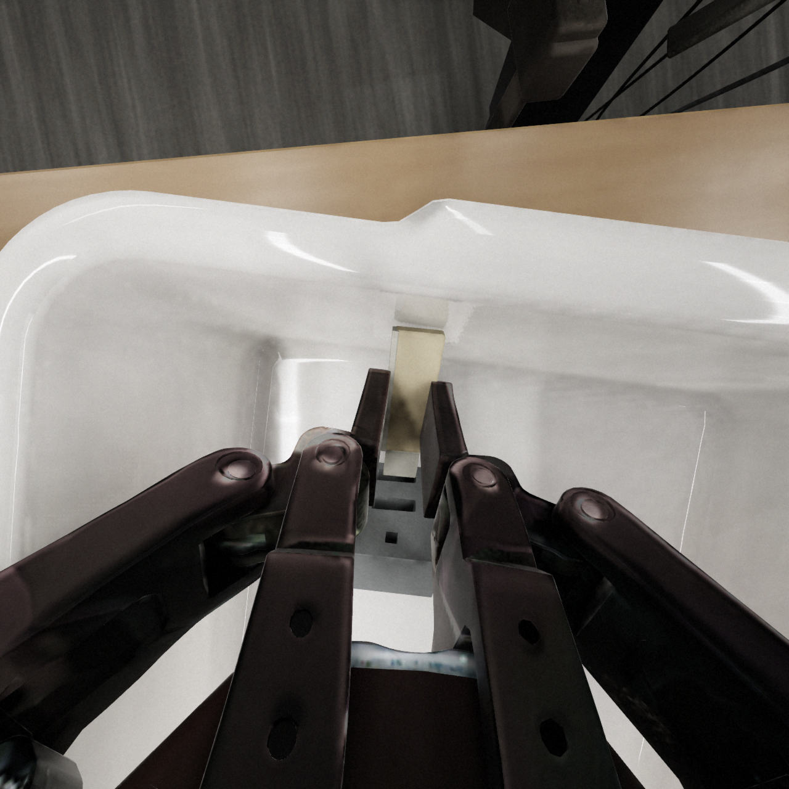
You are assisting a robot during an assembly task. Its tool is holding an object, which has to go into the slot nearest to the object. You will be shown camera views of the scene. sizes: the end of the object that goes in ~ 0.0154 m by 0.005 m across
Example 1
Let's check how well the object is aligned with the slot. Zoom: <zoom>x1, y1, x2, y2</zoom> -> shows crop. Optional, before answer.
<zoom>290, 320, 510, 540</zoom>
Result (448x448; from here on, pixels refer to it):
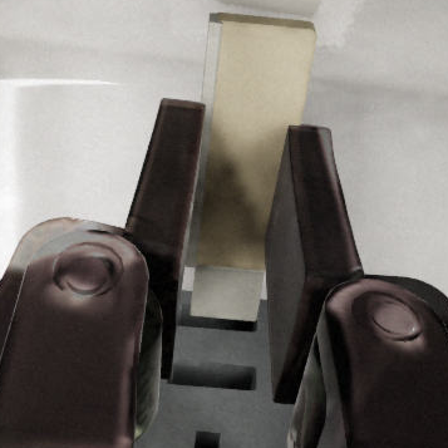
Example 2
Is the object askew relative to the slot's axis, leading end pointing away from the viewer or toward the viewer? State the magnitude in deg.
3° toward
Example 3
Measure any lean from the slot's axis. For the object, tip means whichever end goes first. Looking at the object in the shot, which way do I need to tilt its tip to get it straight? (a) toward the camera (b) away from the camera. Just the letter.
b
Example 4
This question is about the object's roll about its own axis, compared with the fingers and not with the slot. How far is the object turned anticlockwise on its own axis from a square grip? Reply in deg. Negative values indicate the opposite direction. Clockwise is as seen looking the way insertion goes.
0
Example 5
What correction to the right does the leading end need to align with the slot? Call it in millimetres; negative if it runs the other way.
-0.2
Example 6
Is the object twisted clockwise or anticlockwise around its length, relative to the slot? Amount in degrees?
2° anticlockwise
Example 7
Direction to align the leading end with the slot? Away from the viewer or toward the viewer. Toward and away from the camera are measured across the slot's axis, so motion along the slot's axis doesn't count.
Toward
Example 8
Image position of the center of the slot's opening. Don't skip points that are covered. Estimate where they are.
[212, 375]
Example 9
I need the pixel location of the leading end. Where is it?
[223, 313]
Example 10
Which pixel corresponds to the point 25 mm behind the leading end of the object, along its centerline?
[238, 199]
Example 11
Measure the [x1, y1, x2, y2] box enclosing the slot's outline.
[167, 358, 256, 390]
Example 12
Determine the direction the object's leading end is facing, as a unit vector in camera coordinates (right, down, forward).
[-0.09, 0.86, 0.50]
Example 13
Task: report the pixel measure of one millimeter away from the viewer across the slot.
4.4
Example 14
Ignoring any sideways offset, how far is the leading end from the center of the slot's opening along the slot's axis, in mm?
12.2 mm
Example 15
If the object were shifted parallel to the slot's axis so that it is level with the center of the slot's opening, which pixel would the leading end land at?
[216, 358]
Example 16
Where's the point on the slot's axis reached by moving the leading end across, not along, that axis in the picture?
[219, 330]
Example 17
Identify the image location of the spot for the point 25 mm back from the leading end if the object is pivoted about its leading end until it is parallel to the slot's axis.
[239, 204]
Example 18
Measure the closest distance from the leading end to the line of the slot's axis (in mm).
4.1
